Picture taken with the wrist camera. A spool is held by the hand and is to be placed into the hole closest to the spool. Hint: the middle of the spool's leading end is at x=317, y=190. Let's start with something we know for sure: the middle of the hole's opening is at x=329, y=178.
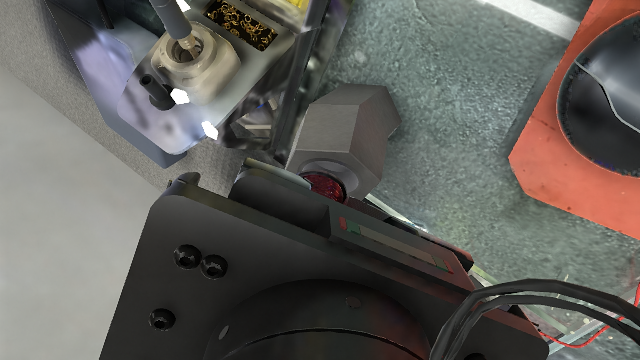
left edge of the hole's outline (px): x=302, y=171
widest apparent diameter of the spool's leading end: 58 px
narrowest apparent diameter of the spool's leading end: 40 px
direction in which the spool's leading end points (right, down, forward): [0.16, -0.69, 0.71]
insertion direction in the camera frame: [0.22, -0.82, 0.52]
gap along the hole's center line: 13.4 mm
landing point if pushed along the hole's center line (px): x=323, y=170
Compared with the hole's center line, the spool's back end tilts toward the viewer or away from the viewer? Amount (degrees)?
toward, 13°
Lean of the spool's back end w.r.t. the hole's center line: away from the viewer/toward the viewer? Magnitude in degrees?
toward, 13°
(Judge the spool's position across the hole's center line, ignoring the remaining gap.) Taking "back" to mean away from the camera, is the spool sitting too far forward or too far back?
too far forward
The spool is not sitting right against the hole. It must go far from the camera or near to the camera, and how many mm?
Far from the camera, by 6.5 mm.
